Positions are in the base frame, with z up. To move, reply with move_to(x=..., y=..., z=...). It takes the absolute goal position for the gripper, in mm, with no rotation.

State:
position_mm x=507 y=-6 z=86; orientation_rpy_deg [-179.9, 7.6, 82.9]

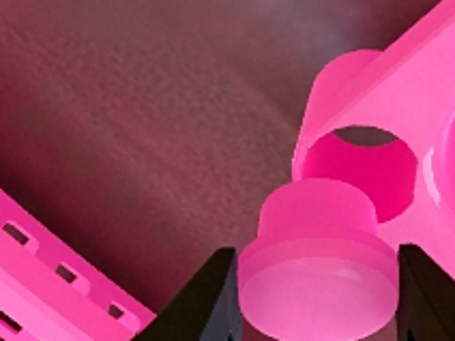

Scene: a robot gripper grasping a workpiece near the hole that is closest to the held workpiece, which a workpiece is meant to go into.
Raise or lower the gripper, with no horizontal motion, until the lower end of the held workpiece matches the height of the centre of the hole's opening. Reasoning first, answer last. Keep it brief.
Now at x=507 y=-6 z=86
Move by x=0 y=0 z=-9
x: 507 + 0 = 507
y: -6 + 0 = -6
z: 86 - 9 = 77
Answer: move_to(x=507, y=-6, z=77)
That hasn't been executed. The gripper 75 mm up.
move_to(x=507, y=-6, z=161)
